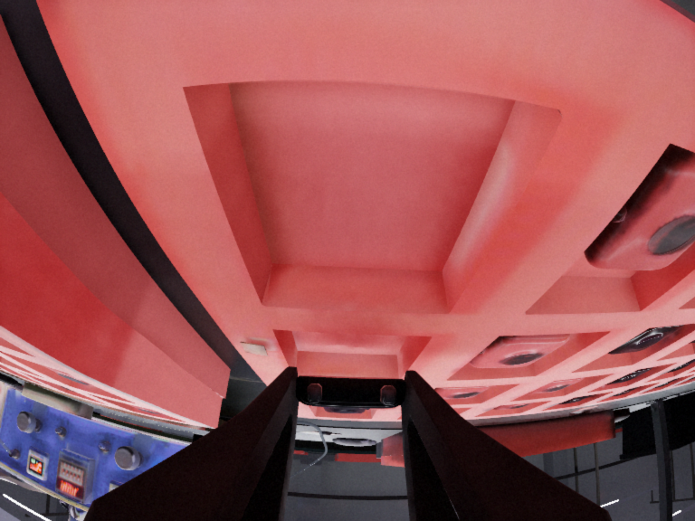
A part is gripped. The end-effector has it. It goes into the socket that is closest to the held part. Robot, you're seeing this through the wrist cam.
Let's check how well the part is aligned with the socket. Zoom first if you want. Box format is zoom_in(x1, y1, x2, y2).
zoom_in(260, 191, 590, 521)
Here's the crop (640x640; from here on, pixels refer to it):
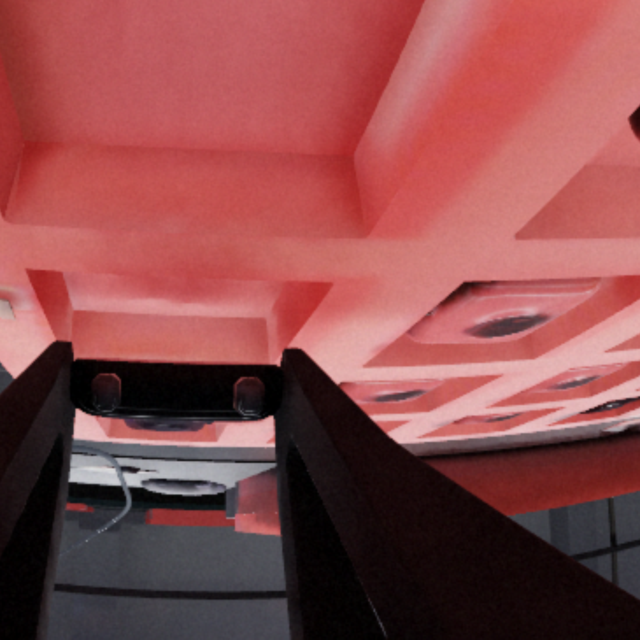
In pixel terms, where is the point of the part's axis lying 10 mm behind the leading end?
(173, 416)
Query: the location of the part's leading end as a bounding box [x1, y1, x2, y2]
[64, 356, 292, 364]
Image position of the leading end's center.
(175, 361)
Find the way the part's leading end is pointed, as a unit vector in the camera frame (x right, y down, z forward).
[0.03, -0.95, 0.31]
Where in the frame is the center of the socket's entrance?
(173, 330)
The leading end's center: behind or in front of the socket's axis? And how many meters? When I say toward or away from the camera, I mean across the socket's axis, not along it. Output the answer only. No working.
in front, 0.0064 m
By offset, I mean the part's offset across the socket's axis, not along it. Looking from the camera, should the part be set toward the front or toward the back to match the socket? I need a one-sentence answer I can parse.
It should be set toward the back.
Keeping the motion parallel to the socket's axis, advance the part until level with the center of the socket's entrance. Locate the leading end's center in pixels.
(176, 320)
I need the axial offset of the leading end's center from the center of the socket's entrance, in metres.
0.0078 m
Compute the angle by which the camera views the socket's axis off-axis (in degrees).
74°
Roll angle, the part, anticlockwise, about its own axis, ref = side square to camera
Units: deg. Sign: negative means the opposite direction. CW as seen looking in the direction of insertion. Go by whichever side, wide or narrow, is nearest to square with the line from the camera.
-1
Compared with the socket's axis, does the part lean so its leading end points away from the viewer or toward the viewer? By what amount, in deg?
toward, 14°
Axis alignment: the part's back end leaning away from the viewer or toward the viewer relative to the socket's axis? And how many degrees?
away, 14°
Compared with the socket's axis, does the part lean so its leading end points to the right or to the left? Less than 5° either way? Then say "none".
none
